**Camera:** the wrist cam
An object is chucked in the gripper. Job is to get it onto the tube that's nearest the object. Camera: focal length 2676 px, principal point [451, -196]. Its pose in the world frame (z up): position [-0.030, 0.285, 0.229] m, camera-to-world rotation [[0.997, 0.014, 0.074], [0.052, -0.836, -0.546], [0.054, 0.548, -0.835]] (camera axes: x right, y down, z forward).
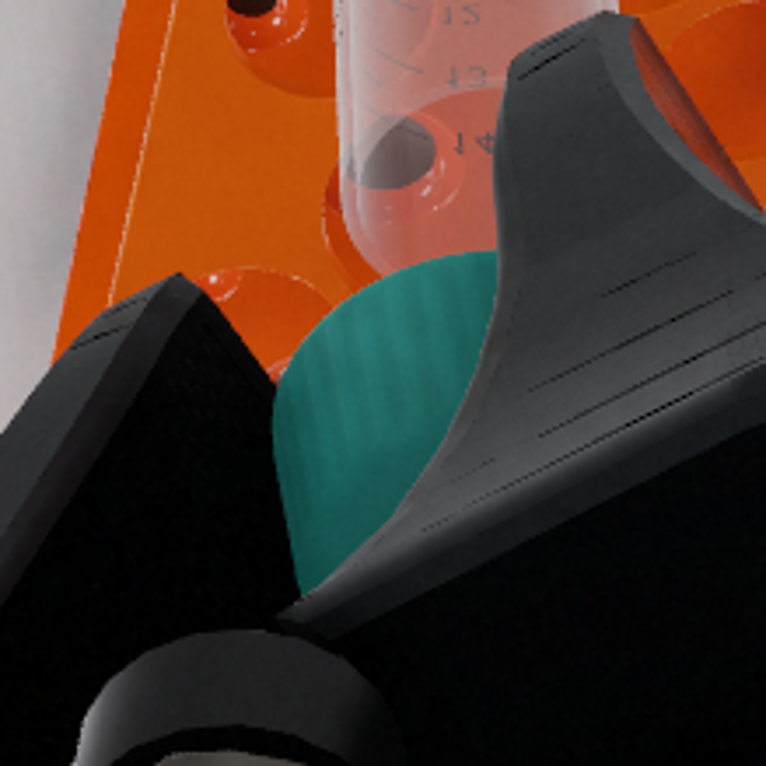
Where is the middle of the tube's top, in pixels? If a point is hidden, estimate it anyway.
[495, 195]

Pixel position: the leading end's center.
[480, 407]

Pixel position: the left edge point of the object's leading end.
[272, 438]

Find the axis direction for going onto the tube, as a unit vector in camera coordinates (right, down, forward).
[-0.05, -0.55, 0.83]

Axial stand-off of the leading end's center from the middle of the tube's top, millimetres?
13.5 mm

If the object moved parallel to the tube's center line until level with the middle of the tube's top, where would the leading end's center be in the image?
[464, 225]

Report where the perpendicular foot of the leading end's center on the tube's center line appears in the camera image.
[513, 376]

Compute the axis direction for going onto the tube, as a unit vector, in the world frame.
[0.00, 0.00, -1.00]

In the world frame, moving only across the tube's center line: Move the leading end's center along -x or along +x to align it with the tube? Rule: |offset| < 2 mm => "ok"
ok

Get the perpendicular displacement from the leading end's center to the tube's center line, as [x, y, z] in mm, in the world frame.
[1.5, 2.2, 0.0]

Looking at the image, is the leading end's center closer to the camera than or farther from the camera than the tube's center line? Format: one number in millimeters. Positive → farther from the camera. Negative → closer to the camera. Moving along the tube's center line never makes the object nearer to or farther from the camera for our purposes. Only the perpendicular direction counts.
2.0

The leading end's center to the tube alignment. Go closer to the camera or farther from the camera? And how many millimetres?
Closer, 2.0 mm

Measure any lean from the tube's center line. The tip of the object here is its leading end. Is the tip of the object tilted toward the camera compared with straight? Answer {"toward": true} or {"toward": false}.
{"toward": false}

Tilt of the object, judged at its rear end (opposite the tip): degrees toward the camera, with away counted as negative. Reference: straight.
2°

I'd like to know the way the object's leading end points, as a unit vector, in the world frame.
[-0.07, -0.04, -1.00]

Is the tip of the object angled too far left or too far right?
Too far left

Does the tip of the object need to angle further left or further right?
Further right

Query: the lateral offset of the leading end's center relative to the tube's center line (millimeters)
2.7 mm
